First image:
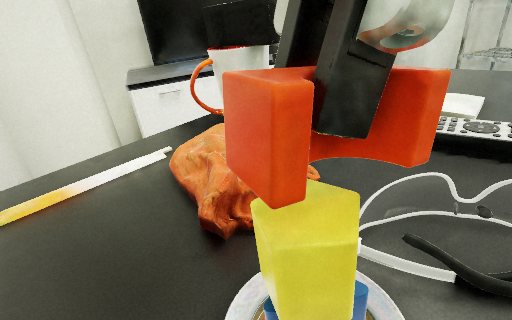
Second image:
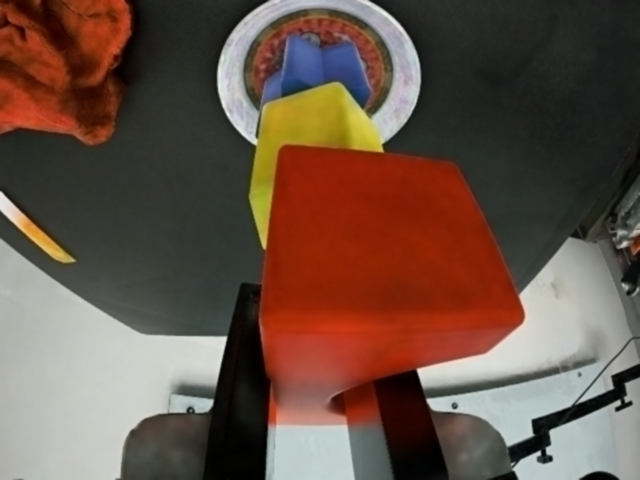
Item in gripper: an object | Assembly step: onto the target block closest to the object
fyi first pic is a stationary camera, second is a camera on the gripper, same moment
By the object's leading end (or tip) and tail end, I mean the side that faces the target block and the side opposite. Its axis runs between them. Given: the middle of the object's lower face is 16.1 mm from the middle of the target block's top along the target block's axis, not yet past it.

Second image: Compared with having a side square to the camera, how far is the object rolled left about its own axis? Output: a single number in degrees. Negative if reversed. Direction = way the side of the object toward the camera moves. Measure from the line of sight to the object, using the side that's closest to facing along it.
-12.5
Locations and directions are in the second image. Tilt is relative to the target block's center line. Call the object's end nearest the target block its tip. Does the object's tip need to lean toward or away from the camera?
It needs to lean toward the camera.
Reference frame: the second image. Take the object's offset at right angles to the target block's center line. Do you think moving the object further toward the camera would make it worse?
Yes
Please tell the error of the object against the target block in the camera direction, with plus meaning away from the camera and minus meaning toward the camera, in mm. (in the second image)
-6.5 mm
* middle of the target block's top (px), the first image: (306, 208)
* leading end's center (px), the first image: (328, 165)
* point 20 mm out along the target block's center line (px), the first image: (304, 158)
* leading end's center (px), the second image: (343, 266)
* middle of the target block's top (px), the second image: (323, 225)
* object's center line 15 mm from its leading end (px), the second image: (348, 328)
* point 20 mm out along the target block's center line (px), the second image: (325, 295)
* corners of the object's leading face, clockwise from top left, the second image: (278, 140), (457, 160), (373, 327), (276, 325)
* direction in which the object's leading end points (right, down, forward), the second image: [-0.02, -0.75, 0.66]
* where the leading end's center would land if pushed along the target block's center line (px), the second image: (339, 208)
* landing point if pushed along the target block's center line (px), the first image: (328, 205)
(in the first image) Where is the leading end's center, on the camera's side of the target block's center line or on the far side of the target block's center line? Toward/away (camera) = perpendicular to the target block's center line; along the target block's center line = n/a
far side
